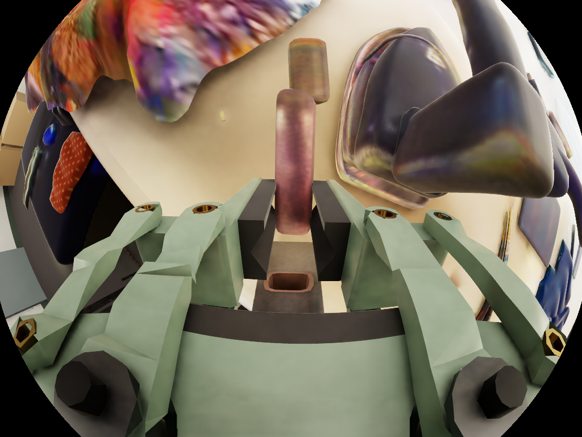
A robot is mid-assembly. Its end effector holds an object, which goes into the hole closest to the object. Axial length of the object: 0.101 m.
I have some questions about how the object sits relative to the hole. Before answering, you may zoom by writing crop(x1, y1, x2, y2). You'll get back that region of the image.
crop(200, 100, 440, 340)
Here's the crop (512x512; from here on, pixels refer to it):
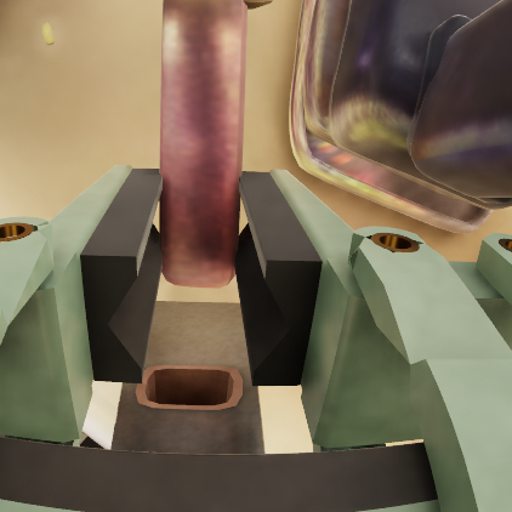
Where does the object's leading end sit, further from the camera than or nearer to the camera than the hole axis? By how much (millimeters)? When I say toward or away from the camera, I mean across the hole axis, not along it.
further, 16 mm
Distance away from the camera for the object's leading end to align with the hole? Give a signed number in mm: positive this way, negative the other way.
-16
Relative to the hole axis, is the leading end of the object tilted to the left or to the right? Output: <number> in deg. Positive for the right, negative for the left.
+0.4
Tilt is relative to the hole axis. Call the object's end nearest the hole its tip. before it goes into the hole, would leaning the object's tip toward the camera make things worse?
yes
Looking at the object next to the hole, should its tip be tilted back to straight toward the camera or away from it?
Its tip should be tilted back away from the camera.
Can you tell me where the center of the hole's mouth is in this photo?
[189, 386]
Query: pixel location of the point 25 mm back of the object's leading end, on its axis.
[202, 183]
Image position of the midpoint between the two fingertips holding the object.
[199, 215]
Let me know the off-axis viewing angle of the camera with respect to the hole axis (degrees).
40.4 deg
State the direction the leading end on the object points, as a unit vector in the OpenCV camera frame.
[-0.01, 0.95, 0.32]
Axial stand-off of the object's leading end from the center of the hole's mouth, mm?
19 mm
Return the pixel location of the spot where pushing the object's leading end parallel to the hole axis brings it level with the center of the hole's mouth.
[198, 342]
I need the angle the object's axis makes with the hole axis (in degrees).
13.6 deg
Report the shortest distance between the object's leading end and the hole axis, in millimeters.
16 mm
